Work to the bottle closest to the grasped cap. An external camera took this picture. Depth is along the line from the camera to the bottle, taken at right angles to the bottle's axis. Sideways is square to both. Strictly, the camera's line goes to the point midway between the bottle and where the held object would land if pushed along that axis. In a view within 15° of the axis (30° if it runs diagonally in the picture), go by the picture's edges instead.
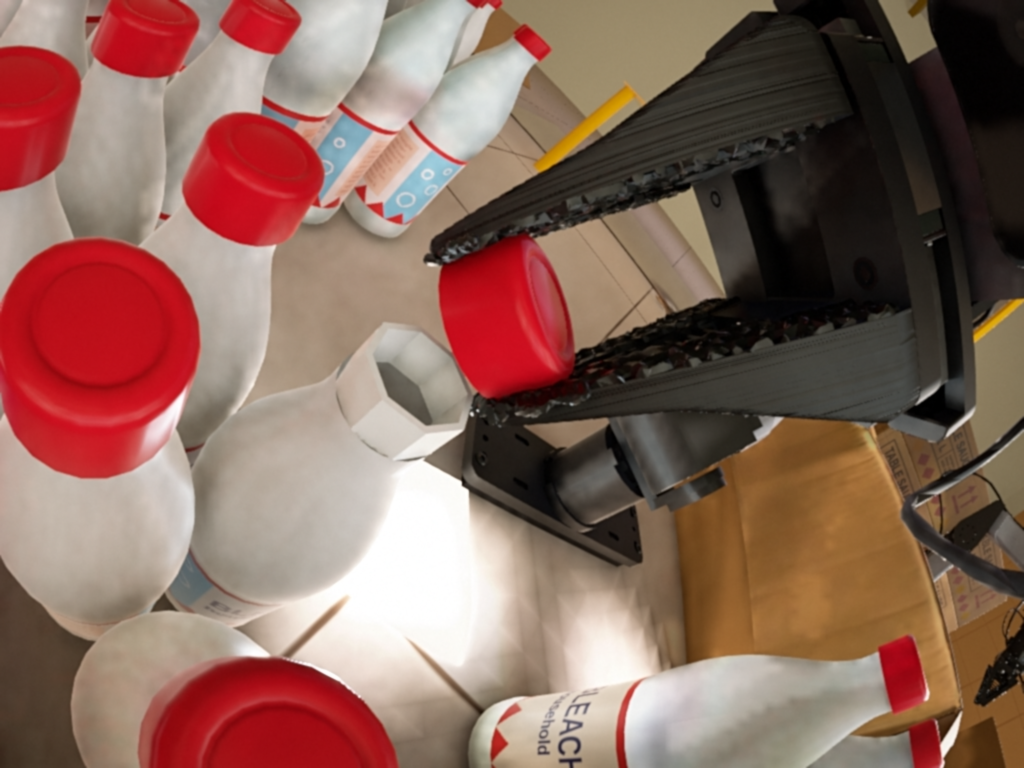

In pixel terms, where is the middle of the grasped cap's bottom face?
[480, 325]
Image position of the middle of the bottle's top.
[422, 375]
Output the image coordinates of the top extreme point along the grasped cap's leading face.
[451, 254]
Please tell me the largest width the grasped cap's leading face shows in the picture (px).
154
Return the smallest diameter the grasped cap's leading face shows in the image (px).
61
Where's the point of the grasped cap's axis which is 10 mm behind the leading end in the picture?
[527, 310]
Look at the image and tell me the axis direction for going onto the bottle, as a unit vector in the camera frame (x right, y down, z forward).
[-0.70, 0.50, 0.51]
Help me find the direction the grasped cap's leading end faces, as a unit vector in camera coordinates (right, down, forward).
[-0.90, 0.24, 0.36]
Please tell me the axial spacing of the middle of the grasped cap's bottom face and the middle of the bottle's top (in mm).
8.5
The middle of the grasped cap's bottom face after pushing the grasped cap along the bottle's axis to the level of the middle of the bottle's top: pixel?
[451, 349]
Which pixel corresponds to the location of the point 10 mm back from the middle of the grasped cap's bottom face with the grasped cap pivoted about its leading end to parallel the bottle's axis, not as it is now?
[516, 294]
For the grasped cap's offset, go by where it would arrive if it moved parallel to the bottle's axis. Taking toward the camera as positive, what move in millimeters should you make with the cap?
12.5 mm
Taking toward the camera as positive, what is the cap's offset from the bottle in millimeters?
-12.5 mm
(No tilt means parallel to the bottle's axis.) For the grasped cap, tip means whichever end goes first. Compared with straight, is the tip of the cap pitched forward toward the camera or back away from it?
The tip is pitched forward toward the camera.
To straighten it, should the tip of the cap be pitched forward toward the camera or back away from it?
The tip should be pitched back away from the camera.
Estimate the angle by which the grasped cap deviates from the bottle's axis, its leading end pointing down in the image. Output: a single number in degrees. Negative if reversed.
-21
